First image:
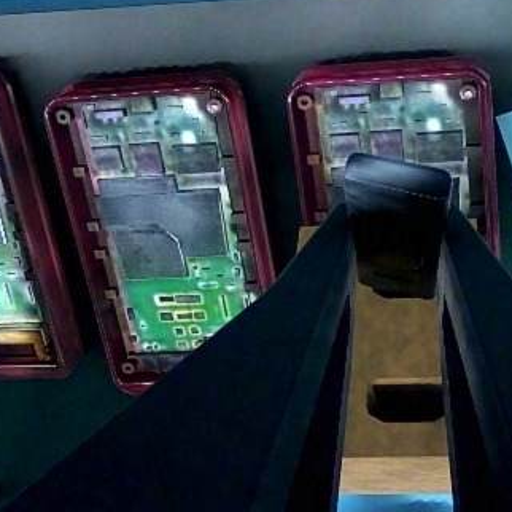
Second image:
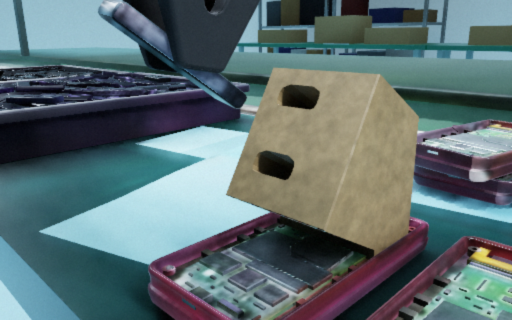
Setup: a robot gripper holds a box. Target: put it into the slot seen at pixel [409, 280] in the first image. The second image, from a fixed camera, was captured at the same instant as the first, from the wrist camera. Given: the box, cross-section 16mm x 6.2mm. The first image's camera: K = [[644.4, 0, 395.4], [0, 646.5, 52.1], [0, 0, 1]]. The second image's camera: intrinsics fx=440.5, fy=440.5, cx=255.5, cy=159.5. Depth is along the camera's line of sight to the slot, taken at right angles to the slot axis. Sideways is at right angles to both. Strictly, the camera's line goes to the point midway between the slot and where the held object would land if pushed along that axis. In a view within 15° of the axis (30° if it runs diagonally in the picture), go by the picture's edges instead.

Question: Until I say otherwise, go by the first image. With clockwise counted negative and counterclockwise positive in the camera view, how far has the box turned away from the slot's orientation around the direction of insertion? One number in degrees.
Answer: -12°
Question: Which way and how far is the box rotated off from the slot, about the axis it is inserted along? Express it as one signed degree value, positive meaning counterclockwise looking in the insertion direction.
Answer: -12°
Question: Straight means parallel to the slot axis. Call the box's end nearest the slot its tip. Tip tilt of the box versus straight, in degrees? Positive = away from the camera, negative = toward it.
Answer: +7°
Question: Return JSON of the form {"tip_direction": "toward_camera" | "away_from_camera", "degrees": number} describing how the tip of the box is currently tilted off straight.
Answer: {"tip_direction": "away_from_camera", "degrees": 7}
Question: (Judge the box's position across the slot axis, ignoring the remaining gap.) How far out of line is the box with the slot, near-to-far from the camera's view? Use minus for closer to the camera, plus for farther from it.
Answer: -13 mm
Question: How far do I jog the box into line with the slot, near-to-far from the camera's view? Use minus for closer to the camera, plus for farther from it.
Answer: +13 mm
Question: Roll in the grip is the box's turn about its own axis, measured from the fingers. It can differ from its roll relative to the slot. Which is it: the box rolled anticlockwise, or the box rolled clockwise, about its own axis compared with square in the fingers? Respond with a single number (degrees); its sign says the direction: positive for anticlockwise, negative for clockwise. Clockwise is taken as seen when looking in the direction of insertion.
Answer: -13
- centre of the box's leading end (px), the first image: [397, 281]
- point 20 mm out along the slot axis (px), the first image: [399, 241]
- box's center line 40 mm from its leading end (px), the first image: [397, 191]
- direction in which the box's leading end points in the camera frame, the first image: [0.00, 0.62, 0.79]
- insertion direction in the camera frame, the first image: [0.12, 0.69, 0.72]
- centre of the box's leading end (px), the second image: [233, 98]
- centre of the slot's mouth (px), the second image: [273, 164]
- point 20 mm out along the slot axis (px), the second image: [237, 145]
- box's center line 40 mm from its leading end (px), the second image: [127, 20]
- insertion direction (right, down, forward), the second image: [0.61, 0.31, 0.73]
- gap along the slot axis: 28 mm
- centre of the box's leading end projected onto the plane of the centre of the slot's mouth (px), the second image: [283, 130]
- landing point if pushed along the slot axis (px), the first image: [412, 334]
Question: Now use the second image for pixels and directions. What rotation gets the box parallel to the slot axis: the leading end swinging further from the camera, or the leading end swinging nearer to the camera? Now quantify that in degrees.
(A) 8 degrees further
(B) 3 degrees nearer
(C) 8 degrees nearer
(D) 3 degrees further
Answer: A
